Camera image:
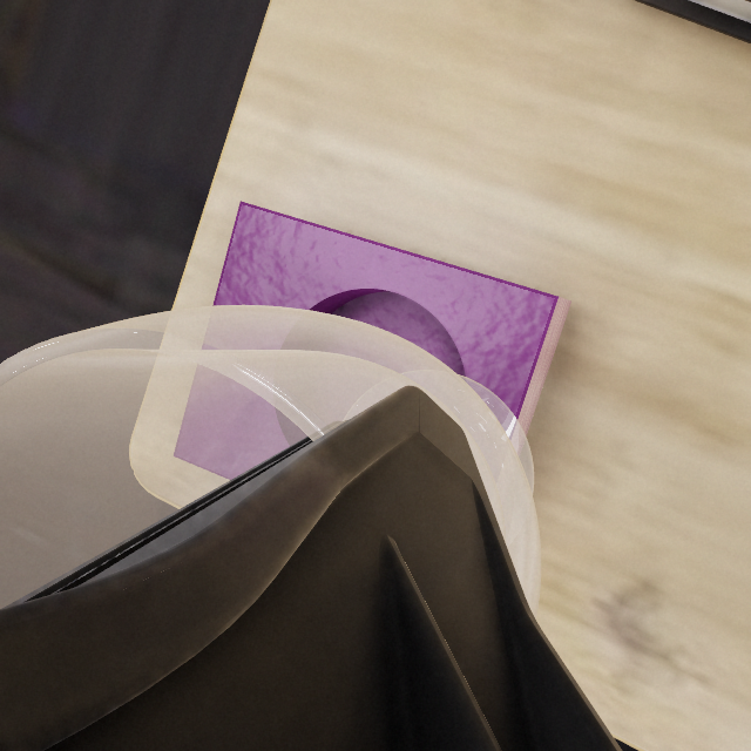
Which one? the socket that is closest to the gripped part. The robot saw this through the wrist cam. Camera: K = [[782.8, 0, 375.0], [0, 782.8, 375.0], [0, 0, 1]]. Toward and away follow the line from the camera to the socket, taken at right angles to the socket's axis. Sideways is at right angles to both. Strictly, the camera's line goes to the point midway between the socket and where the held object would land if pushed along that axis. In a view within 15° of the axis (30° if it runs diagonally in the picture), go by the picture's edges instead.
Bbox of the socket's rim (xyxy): [273, 288, 467, 492]

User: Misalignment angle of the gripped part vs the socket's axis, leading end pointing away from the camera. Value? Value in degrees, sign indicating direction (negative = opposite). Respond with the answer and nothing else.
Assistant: -1
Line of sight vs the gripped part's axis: 19°

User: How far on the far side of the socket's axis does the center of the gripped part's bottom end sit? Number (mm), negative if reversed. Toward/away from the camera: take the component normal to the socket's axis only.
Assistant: -10.2
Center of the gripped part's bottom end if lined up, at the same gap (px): (359, 393)
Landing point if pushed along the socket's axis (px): (436, 468)
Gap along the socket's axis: 5.5 mm
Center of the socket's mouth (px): (366, 391)
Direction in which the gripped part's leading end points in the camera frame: [0.34, -0.05, 0.94]

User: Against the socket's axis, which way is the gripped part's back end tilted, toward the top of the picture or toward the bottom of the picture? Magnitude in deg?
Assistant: Up, 1°
